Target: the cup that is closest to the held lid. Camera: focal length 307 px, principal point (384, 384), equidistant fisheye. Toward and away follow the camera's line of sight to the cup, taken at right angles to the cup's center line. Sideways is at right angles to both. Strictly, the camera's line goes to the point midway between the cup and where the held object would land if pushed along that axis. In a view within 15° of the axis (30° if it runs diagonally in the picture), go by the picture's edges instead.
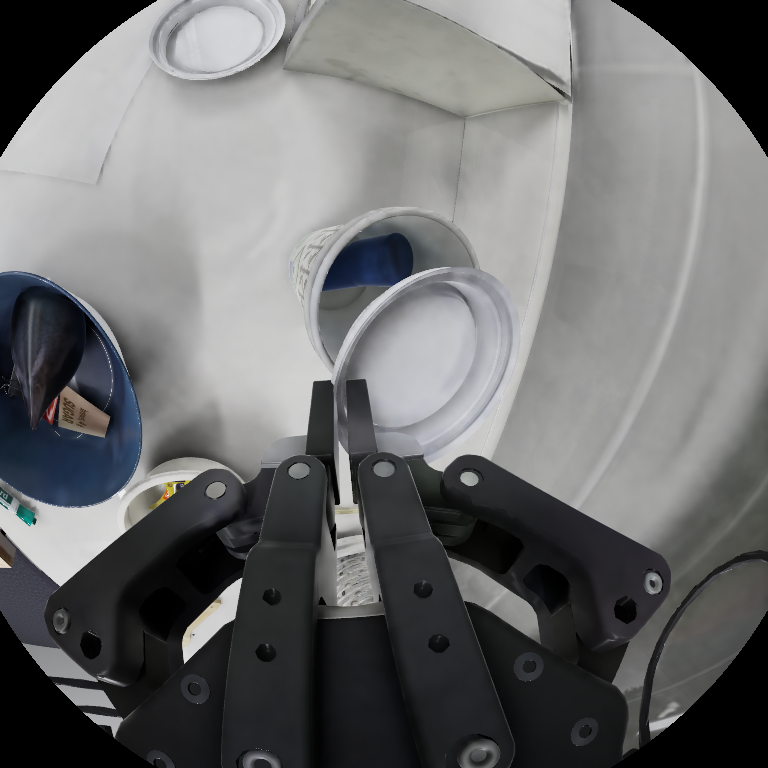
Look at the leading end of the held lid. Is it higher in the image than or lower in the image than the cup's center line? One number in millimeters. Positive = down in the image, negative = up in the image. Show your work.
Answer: Leading end at (415, 360), cup at (410, 309)
Gap along the axis ≈ 11.5 mm
Pushed straight in, it lands at (401, 350)
Its miss has a component of 38.9 px down in the image
Scale that way ≈ 2.19 px/mm
Offset = 38.9 / 2.19 = 17.8 mm
=> 17.8
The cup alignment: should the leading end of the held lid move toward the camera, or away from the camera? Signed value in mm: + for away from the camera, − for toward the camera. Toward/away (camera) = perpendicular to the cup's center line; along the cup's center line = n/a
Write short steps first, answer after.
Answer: Leading end at (415, 360), cup at (410, 309)
Gap along the axis ≈ 11.5 mm
Pushed straight in, it lands at (401, 350)
Its miss has a component of 16.0 px away from the camera
Scale that way ≈ 1.72 px/mm
Offset = 16.0 / 1.72 = 9.3 mm
=> -9.3
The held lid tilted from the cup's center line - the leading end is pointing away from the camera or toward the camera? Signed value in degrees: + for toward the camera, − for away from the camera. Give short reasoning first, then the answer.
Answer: If it were straight, the held lid would be seen about 43° from end-on
It's seen about 44° from end-on
Its back end leans 44 - 43 = 1° away from the camera, so its leading end points toward the camera
=> 1
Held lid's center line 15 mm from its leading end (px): (435, 377)
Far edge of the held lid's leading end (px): (458, 386)
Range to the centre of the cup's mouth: 13.8 cm
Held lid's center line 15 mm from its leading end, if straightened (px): (435, 376)
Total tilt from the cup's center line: 1°
